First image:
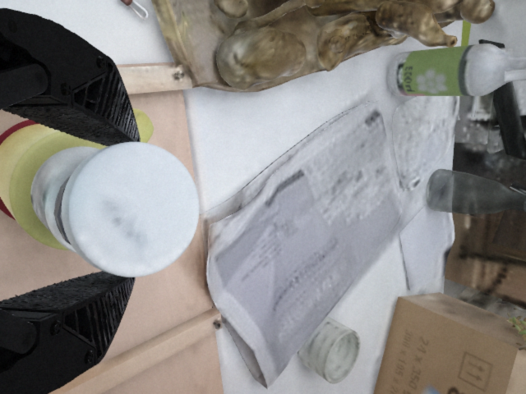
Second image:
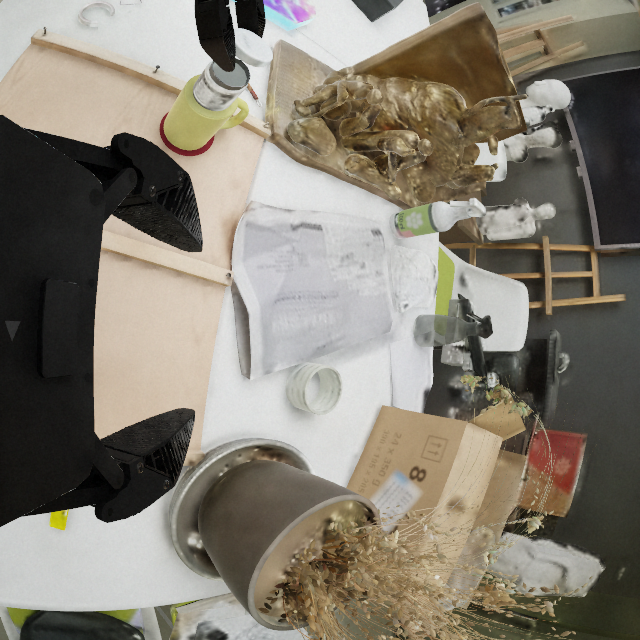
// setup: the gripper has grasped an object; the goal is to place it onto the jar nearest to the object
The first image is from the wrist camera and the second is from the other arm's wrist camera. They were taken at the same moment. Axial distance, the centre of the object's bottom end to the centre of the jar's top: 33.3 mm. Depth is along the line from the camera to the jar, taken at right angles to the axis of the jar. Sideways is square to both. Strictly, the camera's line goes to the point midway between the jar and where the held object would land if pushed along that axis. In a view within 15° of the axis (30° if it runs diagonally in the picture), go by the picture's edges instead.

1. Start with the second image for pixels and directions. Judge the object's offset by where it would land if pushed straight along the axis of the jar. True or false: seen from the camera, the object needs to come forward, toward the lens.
True

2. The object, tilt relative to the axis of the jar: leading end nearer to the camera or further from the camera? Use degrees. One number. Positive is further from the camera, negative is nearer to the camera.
-12
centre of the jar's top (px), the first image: (112, 210)
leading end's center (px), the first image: (132, 208)
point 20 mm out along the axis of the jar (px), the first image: (126, 219)
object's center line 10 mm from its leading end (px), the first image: (141, 209)
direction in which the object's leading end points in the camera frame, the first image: [-0.67, 0.01, 0.74]
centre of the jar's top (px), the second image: (231, 70)
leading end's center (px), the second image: (247, 50)
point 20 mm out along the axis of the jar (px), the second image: (239, 61)
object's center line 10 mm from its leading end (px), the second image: (252, 44)
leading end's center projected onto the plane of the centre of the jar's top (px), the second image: (233, 66)
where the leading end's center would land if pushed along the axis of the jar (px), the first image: (107, 195)
